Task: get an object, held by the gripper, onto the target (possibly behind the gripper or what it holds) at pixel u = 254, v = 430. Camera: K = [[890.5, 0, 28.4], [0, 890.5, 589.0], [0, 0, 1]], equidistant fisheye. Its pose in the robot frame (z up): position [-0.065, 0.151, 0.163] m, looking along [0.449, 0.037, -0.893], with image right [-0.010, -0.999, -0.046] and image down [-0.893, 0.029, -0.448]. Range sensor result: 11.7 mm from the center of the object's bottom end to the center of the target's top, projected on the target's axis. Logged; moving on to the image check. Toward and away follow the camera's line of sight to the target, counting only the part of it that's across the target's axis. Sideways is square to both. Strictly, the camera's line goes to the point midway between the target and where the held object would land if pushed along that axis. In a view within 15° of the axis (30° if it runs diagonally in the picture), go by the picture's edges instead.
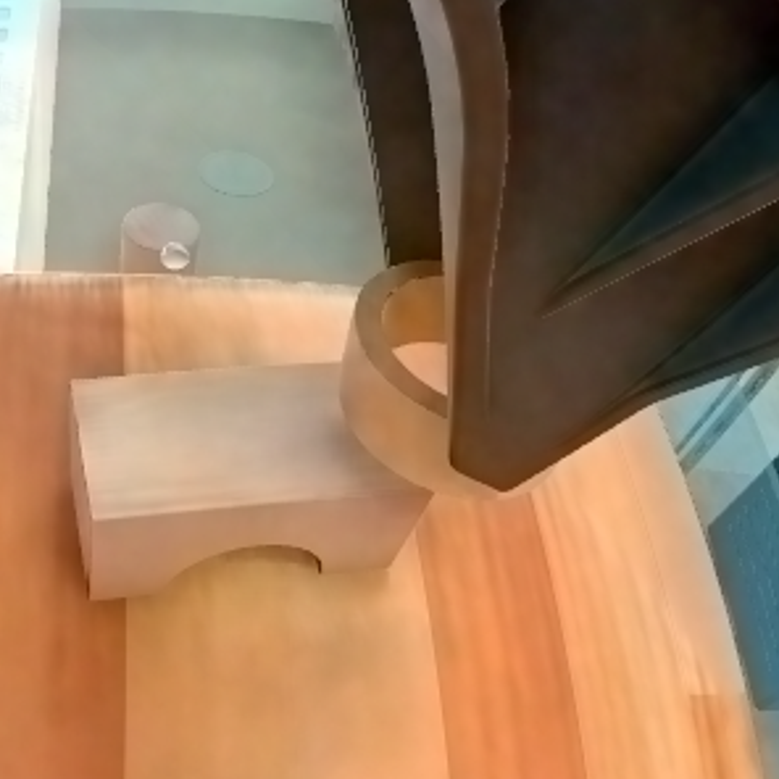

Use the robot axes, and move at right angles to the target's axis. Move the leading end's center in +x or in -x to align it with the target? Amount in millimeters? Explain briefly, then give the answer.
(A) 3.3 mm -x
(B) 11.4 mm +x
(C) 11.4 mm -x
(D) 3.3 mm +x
Move right ≈ -29.4 mm, along [-0.49, -0.87, 0.00]
Move away from the camera ≈ -12.8 mm, along [0.87, -0.49, 0.00]
x: -29.4 × -0.49 + -12.8 × 0.87 = 3.3 mm
=> D

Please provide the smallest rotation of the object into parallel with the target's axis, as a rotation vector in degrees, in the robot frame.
[3, -6, 0]

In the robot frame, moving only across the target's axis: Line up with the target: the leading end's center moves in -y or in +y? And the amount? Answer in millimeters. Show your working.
Move right ≈ -29.4 mm, along [-0.49, -0.87, 0.00]
Move away from the camera ≈ -12.8 mm, along [0.87, -0.49, 0.00]
y: -29.4 × -0.87 + -12.8 × -0.49 = 31.8 mm
=> +y, 31.8 mm

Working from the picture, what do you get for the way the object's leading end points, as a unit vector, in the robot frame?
[-0.10, -0.05, -0.99]

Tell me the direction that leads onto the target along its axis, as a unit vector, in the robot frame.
[0.00, 0.00, -1.00]

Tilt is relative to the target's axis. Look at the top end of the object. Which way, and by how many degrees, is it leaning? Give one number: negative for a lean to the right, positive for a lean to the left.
+5°

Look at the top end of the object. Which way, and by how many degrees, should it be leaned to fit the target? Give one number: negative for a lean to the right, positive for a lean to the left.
-5°

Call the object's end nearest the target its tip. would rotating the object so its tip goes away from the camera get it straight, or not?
yes

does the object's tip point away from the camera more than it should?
no
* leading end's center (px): (453, 405)
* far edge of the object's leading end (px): (473, 335)
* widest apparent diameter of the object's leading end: 236 px
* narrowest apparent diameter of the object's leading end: 159 px
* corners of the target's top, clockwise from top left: (67, 379), (388, 357), (440, 488), (90, 521)
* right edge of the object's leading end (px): (562, 449)
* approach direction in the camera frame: [0.05, 0.45, 0.89]
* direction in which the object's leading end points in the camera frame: [0.10, 0.53, 0.84]
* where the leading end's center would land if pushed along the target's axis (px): (431, 446)
